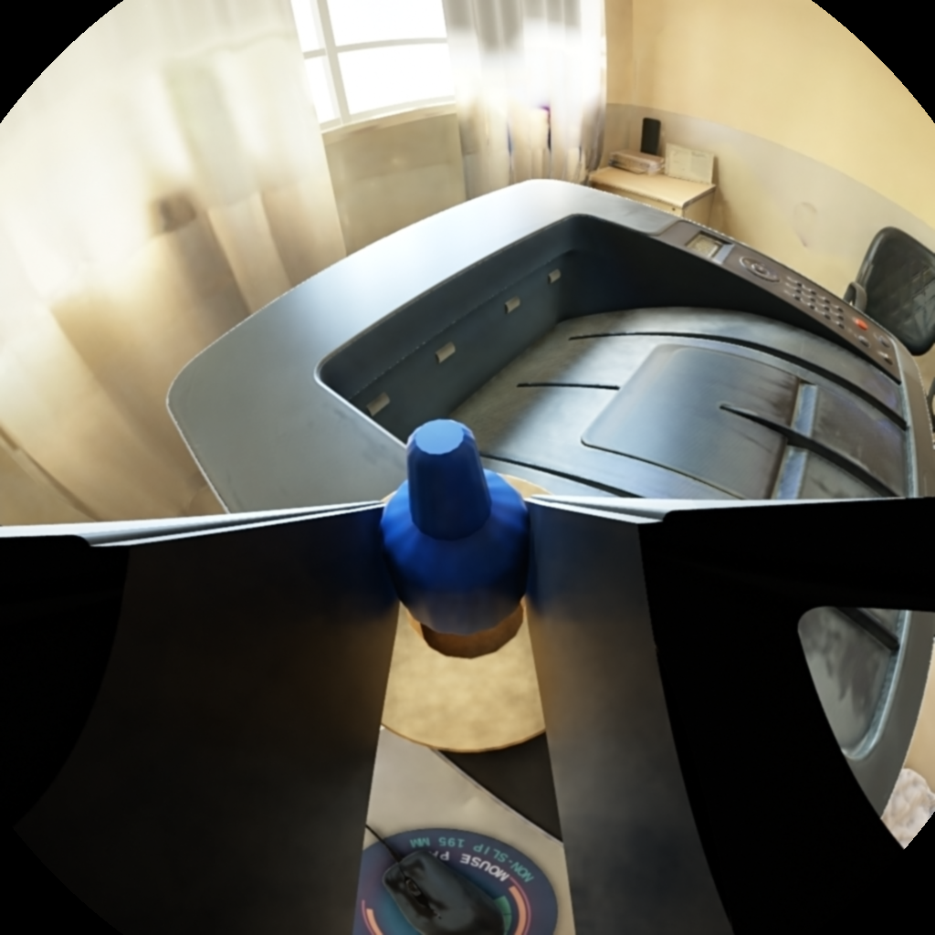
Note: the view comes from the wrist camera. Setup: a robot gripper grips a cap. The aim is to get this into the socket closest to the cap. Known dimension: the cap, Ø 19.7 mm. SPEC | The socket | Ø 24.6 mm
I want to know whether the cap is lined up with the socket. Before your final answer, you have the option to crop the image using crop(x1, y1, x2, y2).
crop(310, 410, 660, 760)
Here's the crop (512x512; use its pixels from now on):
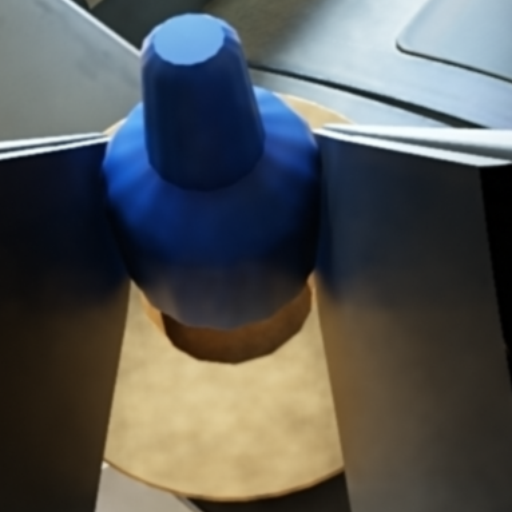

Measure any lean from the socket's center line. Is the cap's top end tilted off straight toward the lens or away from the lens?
Away from the lens, 5 degrees.

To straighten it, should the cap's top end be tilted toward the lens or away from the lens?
Toward the lens, 5 degrees.

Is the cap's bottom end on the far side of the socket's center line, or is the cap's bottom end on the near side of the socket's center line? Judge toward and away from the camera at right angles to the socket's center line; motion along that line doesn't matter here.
near side

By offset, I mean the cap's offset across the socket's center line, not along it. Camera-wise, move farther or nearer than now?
Farther

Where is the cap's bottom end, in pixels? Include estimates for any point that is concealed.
[221, 235]

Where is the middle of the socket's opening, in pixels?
[227, 274]

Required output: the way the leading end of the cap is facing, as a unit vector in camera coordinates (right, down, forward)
[0.06, 0.65, 0.76]

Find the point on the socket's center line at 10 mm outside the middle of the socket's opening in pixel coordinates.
[221, 252]

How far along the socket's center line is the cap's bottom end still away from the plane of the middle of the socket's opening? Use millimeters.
21.9 mm

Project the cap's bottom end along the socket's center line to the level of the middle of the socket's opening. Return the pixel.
[234, 289]
